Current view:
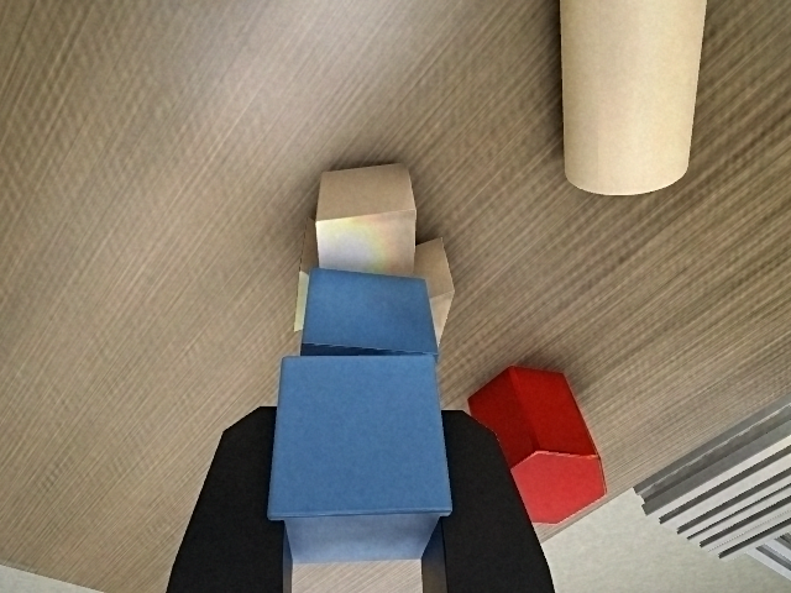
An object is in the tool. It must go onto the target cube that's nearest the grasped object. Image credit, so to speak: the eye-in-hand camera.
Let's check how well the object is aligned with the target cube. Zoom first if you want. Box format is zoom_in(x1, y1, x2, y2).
zoom_in(120, 163, 550, 593)
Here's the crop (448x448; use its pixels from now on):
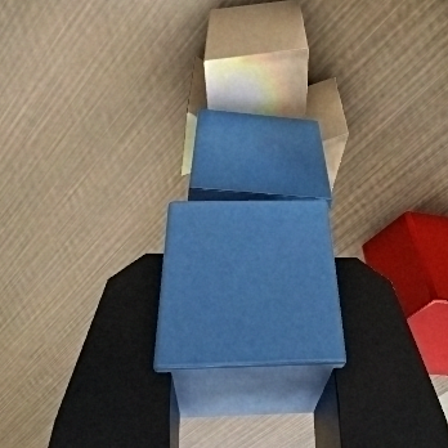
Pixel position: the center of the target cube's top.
(253, 243)
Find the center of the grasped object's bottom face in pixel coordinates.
(247, 238)
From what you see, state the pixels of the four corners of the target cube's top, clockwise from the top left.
(188, 186), (334, 199), (308, 291), (180, 283)
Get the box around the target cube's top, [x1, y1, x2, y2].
[180, 186, 334, 291]
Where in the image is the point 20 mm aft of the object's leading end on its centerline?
(248, 332)
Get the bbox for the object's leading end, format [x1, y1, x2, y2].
[167, 198, 328, 271]
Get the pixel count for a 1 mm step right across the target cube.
4.5
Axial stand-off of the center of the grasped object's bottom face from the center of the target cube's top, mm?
5 mm
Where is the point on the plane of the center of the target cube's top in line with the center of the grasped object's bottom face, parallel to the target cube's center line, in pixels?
(247, 221)
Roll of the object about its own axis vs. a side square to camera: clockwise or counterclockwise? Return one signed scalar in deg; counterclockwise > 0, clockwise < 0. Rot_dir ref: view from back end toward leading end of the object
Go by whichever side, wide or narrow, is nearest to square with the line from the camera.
-1.3
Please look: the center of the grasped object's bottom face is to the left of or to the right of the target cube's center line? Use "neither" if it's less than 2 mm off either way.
neither
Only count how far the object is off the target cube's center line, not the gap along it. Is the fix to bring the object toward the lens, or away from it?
Away from the lens, 7 mm.
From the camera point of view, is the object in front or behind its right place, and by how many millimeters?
In front, 7 mm
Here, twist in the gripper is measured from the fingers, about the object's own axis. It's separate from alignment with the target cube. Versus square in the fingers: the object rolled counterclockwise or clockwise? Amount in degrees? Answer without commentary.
1.2 deg counterclockwise
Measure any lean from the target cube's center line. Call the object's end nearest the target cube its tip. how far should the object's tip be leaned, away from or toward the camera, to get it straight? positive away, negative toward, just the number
+14.6°
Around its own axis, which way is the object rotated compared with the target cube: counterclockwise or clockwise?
counterclockwise
